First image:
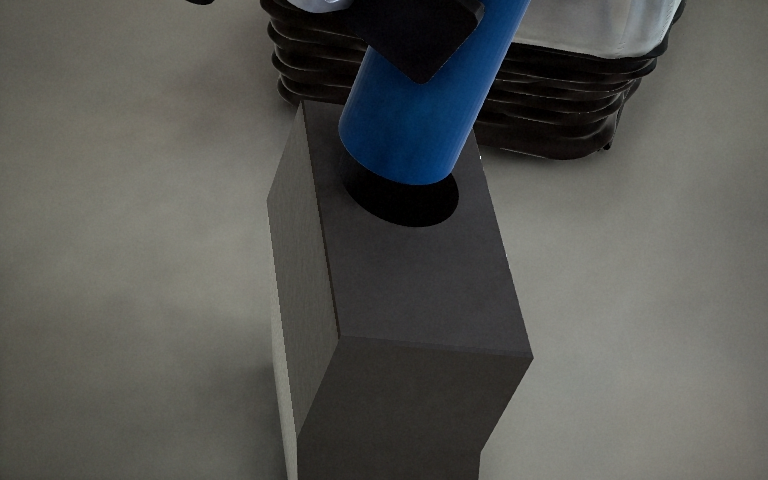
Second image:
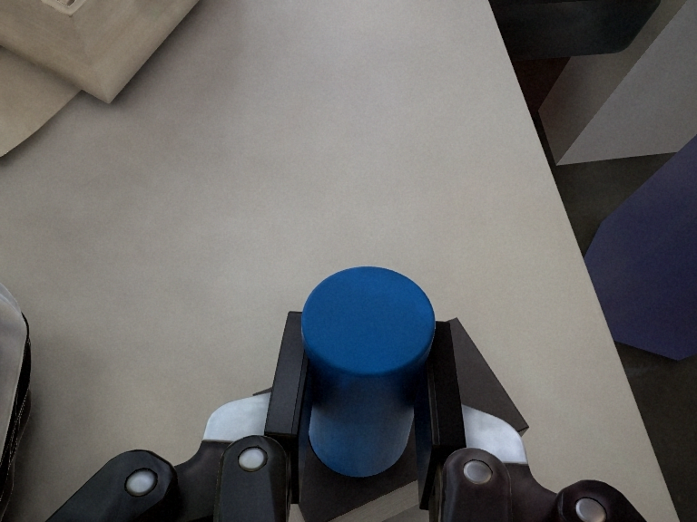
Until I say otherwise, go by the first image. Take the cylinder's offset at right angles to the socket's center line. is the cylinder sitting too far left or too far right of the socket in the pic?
too far left
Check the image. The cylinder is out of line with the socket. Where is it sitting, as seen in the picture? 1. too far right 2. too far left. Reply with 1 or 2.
2
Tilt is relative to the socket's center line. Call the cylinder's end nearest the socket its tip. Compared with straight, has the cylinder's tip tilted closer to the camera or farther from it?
Closer to the camera.
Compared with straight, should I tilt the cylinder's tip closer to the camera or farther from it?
Farther from the camera.
